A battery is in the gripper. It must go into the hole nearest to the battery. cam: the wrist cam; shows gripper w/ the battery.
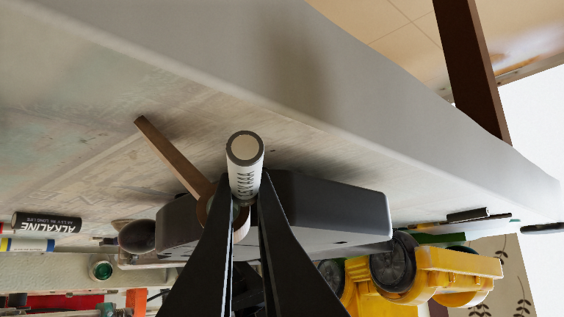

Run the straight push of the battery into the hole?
Not yet. Swing the battery's rear end 3° toward the bottom of the picture, pivoting on its leading end. Shift the battery 8.5 mm left and 2.2 mm toward the bottom of the picture. Then guide it straight in.
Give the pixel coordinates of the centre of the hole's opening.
(223, 208)
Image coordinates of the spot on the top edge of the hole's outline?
(224, 193)
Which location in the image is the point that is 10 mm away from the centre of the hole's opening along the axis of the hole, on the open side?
(221, 202)
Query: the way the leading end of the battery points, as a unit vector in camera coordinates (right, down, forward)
[-0.09, 0.37, 0.93]
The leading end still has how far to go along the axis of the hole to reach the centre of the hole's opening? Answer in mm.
Hard to tell when looking along the axis: about 10 to 28 mm. A look from the side would help.
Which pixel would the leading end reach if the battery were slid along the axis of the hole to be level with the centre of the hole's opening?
(245, 202)
